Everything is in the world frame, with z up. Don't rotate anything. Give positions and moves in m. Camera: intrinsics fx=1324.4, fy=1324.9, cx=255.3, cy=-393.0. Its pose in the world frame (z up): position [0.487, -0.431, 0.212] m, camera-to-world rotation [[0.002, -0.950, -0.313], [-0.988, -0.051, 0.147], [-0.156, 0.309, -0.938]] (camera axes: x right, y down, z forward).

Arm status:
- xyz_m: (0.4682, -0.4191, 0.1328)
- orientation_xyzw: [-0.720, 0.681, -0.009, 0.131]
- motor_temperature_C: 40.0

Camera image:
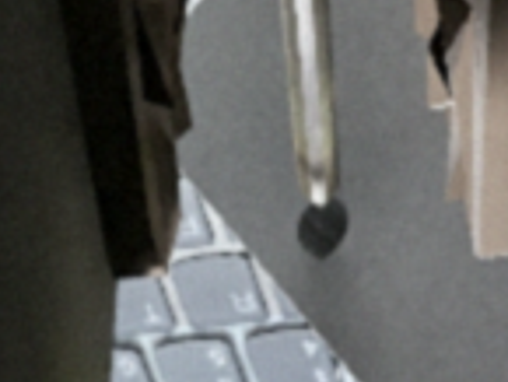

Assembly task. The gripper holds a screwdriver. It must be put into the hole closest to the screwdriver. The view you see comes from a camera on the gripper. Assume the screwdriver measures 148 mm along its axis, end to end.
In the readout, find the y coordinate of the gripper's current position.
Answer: -0.4191

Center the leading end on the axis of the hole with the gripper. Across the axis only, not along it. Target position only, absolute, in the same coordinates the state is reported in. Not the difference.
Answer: (0.4676, -0.4194, 0.1346)
